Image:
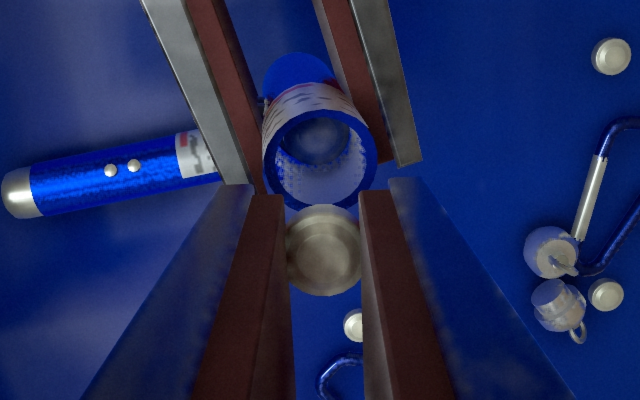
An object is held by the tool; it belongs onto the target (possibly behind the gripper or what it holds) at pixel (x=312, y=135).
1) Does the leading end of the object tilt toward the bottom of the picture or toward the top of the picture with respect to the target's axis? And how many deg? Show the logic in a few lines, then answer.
Leading end at [323, 244]
10 mm back along its center line: [322, 286]
If it were straight, that would be at [330, 285]
The difference has a component of 0.4 px toward the bottom of the picture
At about 10.3 px/mm, that's 0.4 / 10.3 = 0.0 mm
Its rear end leans asin(0.0 / 10) = 0° that way
Answer: 0°

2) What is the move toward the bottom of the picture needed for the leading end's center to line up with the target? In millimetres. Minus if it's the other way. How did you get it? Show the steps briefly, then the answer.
Leading end at [323, 244], target at [312, 135]
Gap along the axis ≈ 24.0 mm
Pushed straight on, it lands at [312, 178]
Its miss has a component of 43.7 px toward the bottom of the picture
Scale that way ≈ 7.31 px/mm
Offset = 43.7 / 7.31 = 6.0 mm
Answer: -6.0

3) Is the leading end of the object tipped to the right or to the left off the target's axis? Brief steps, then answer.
Leading end at [323, 244]
10 mm back along its center line: [322, 286]
If it were straight, that would be at [330, 285]
The difference has a component of 8.0 px to the left
At about 11.25 px/mm, that's 8.0 / 11.25 = 0.7 mm
Its rear end leans asin(0.7 / 10) = 4° that way, so its leading end points to the right
Answer: right

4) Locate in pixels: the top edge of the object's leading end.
[323, 202]

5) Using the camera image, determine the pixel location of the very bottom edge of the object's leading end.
[323, 284]

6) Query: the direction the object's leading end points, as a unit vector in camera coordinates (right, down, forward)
[0.01, -0.31, 0.95]

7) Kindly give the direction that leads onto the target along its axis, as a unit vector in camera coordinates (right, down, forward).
[-0.06, -0.31, 0.95]

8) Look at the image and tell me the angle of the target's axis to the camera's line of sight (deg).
13

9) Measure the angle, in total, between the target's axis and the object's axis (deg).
4
